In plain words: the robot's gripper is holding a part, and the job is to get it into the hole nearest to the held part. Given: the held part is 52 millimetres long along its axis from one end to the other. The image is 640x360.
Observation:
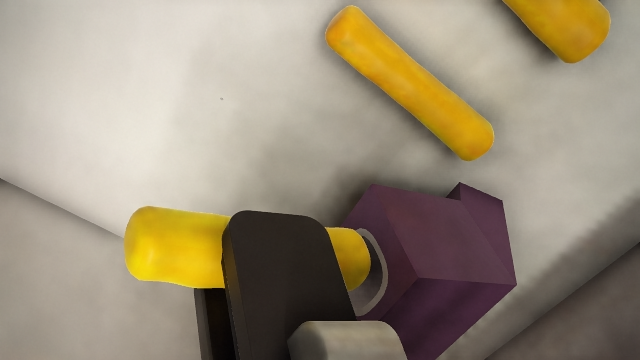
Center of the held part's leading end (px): (357, 260)
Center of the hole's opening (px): (358, 271)
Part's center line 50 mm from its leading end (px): (141, 242)
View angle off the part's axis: 54°
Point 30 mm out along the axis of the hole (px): (251, 262)
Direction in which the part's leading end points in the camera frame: [0.85, 0.15, 0.51]
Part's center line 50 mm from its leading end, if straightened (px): (142, 240)
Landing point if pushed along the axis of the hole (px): (377, 262)
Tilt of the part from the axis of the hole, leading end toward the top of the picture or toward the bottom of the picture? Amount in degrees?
0°
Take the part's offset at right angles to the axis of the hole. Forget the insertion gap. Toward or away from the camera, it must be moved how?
Away from the camera
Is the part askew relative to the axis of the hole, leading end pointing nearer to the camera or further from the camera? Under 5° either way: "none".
none
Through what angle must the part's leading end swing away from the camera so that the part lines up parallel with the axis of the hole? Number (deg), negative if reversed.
1
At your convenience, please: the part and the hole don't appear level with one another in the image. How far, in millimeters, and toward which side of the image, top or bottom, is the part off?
Toward the top, 3 mm
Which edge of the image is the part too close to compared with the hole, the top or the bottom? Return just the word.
top
